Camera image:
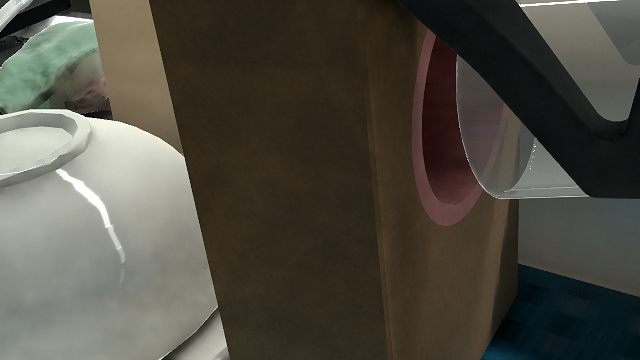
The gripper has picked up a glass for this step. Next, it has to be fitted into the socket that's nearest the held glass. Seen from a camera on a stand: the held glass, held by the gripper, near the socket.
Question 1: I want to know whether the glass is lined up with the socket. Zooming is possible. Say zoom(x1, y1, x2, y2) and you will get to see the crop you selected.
zoom(330, 0, 640, 310)
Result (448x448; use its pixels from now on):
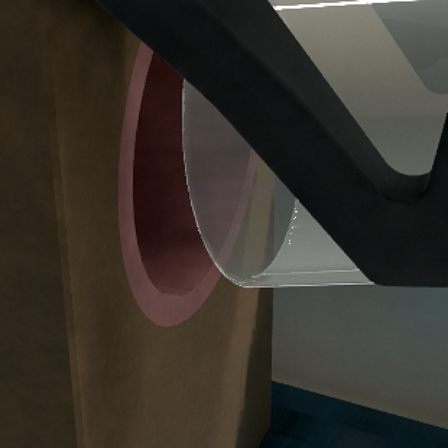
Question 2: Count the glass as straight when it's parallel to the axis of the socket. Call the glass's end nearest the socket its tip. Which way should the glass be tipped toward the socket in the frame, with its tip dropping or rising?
rising
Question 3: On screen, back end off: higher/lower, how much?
Higher, 9°
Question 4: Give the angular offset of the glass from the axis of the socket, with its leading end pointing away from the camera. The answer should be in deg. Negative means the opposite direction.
4
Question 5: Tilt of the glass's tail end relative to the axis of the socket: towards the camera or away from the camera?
Towards
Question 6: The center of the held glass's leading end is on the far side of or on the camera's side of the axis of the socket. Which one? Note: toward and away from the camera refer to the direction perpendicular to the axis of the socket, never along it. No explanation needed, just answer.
Far side
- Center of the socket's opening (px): [202, 135]
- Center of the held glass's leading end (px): [248, 127]
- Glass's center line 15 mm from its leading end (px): [350, 121]
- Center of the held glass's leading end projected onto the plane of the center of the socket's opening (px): [213, 123]
